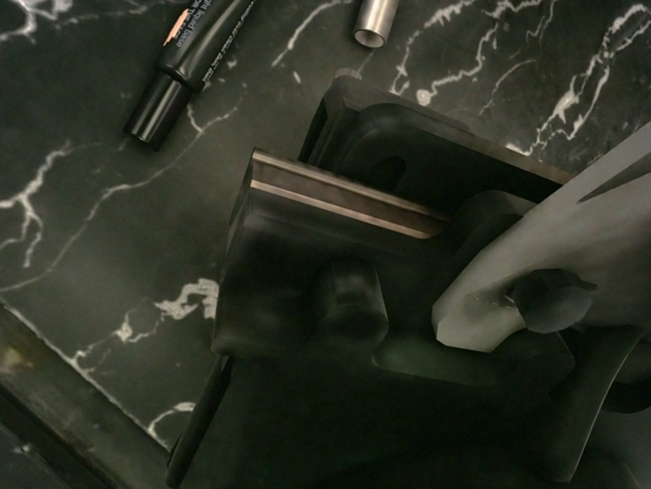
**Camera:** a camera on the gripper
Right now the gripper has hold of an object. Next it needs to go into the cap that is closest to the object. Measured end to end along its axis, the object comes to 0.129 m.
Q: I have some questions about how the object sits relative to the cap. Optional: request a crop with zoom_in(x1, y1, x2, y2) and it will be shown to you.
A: zoom_in(310, 10, 410, 110)
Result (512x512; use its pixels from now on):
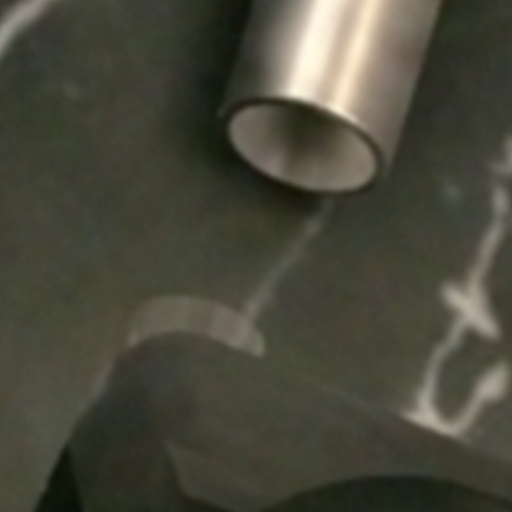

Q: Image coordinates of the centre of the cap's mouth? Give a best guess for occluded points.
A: (302,148)

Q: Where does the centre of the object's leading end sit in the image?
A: (198,333)

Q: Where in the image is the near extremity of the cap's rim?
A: (314,111)

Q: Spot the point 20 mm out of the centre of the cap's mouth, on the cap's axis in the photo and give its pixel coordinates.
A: (227,390)

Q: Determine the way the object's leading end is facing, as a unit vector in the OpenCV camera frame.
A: [0.23, -0.96, 0.13]

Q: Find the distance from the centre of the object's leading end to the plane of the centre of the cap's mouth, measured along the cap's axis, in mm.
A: 16.5 mm

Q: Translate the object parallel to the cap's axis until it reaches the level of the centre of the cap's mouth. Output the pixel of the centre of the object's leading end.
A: (259,133)

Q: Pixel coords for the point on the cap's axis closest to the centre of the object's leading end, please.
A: (240,348)

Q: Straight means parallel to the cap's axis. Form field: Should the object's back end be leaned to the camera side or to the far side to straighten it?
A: The back end should be leaned 6° to the far side.

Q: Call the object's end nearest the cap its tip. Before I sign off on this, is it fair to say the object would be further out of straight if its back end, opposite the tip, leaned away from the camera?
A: No

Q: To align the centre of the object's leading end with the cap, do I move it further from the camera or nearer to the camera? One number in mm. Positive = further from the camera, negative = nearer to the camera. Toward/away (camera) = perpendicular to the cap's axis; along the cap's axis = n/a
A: 0.2

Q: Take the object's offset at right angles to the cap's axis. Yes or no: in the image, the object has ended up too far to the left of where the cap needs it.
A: Yes

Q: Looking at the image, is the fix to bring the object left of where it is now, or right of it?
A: The fix is to bring it right.

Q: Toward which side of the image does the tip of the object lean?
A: Left
